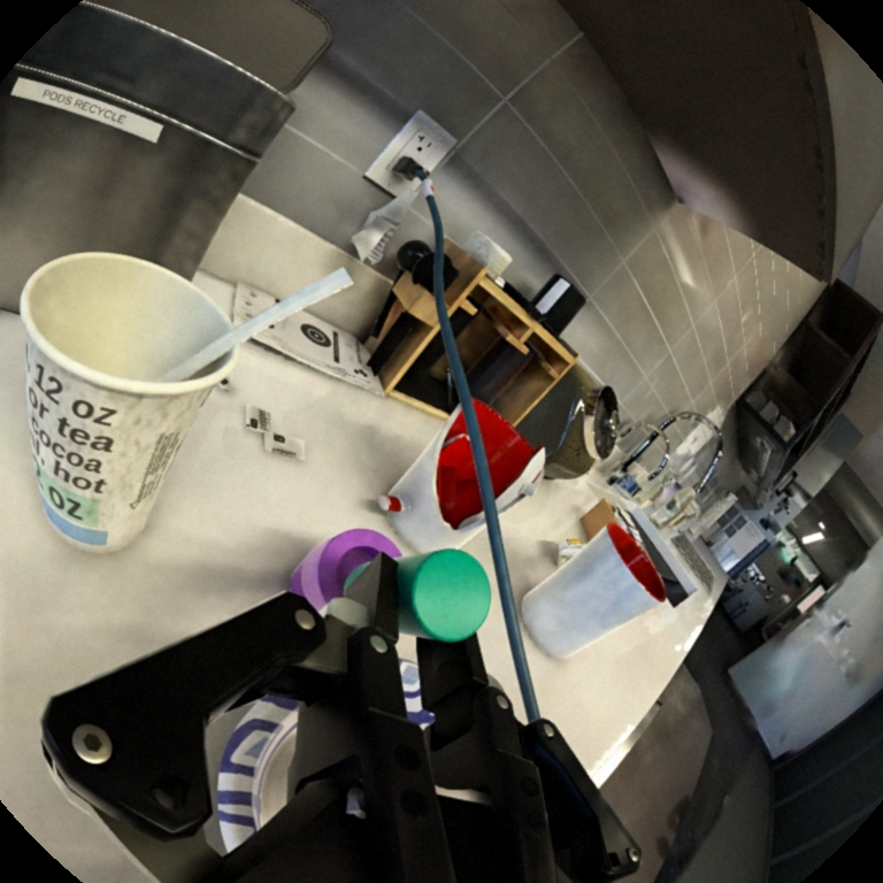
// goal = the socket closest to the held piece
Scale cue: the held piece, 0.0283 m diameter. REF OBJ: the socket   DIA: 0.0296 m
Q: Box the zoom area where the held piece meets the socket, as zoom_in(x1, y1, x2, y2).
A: zoom_in(240, 470, 470, 700)
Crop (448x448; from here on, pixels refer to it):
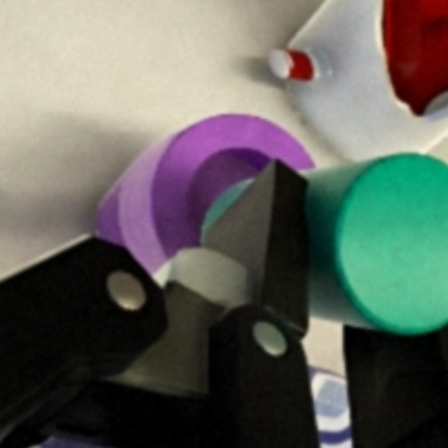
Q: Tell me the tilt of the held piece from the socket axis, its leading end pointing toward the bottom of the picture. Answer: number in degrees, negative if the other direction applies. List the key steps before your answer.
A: Leading end at (261, 241)
50 mm back along its center line: (381, 243)
If it were straight, that would be at (379, 236)
The difference has a component of 7.6 px toward the bottom of the picture
At about 6.04 px/mm, that's 7.6 / 6.04 = 1.3 mm
Its rear end leans asin(1.3 / 50) = 1° that way, so its leading end points toward the top of the picture
Final answer: -1
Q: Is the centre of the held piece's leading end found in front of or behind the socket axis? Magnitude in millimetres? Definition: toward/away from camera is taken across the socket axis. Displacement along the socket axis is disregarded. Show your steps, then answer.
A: Leading end at (261, 241), socket at (242, 205)
Gap along the axis ≈ 21.4 mm
Pushed straight in, it lands at (228, 242)
Its miss has a component of 18.4 px toward the viewer
Scale that way ≈ 3.81 px/mm
Offset = 18.4 / 3.81 = 4.8 mm
Final answer: In front, 4.8 mm
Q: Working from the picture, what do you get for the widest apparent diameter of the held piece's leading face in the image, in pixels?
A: 127 px
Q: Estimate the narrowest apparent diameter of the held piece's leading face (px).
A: 118 px
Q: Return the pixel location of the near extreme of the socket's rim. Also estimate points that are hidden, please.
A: (185, 209)
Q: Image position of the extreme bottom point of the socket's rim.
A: (249, 264)
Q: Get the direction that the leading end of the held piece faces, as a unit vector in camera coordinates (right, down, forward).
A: [-0.53, 0.33, 0.78]
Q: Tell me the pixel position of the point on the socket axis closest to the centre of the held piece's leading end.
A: (277, 200)
